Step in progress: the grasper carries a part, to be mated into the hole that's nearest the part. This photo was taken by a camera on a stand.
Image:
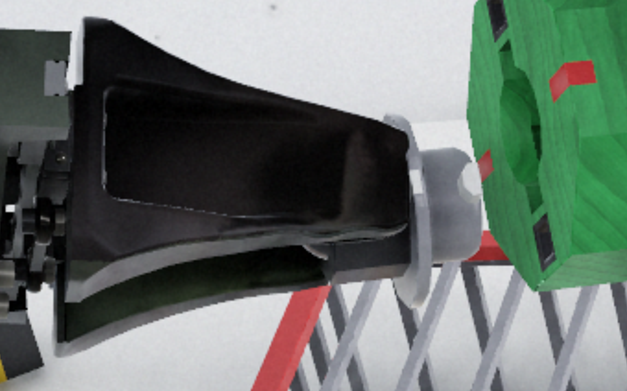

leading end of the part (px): (470,202)
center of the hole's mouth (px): (520,125)
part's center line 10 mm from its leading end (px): (424,207)
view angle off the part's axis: 78°
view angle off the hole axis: 70°
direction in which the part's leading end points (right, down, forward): [0.98, -0.12, 0.18]
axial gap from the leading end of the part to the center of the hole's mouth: 15 mm
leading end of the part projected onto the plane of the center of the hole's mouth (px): (536,194)

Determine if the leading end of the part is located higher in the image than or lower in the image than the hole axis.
lower

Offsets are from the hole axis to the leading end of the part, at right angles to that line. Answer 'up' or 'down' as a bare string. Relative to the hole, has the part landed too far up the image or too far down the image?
down

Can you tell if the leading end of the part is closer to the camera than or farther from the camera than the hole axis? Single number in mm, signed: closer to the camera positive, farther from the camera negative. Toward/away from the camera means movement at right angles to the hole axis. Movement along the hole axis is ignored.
+5

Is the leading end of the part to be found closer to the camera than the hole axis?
yes

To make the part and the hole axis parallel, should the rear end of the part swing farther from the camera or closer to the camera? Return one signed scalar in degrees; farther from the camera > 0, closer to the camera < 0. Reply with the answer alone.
-6

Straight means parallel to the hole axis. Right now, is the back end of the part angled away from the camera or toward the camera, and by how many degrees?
Away from the camera, 6 degrees

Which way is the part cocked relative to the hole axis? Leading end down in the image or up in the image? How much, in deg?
0°

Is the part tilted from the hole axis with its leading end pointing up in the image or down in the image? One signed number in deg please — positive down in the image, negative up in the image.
0
